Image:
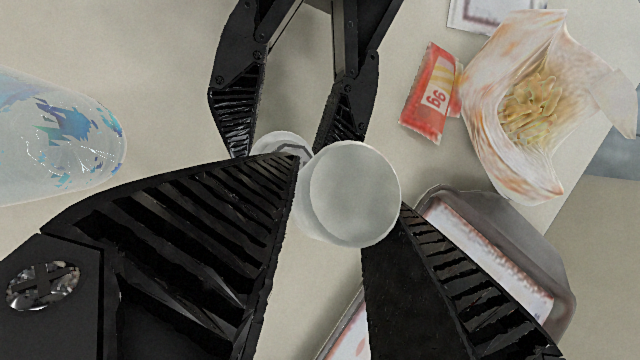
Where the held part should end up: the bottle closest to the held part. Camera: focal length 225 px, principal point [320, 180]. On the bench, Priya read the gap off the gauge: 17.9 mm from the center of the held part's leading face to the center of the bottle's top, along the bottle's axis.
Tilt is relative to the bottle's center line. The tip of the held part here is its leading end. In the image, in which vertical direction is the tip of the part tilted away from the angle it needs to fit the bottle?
Down
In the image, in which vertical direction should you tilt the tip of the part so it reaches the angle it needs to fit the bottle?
Up
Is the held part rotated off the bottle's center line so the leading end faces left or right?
left
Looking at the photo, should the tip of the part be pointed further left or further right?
It should be pointed further right.
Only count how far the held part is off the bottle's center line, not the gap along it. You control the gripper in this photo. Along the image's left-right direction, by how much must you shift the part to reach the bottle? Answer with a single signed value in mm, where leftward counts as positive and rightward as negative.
+9 mm
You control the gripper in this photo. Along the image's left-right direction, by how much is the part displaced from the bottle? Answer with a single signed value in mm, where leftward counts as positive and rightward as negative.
-9 mm
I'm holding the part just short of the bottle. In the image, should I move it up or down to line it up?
up
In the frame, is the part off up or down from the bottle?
down
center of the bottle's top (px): [291, 168]
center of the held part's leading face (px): [324, 200]
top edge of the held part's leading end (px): [320, 163]
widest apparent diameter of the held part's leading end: 77 px
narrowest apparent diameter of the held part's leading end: 72 px
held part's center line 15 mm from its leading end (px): [340, 196]
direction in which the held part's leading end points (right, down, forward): [-0.29, 0.17, 0.94]
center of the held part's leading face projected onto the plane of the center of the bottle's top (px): [312, 192]
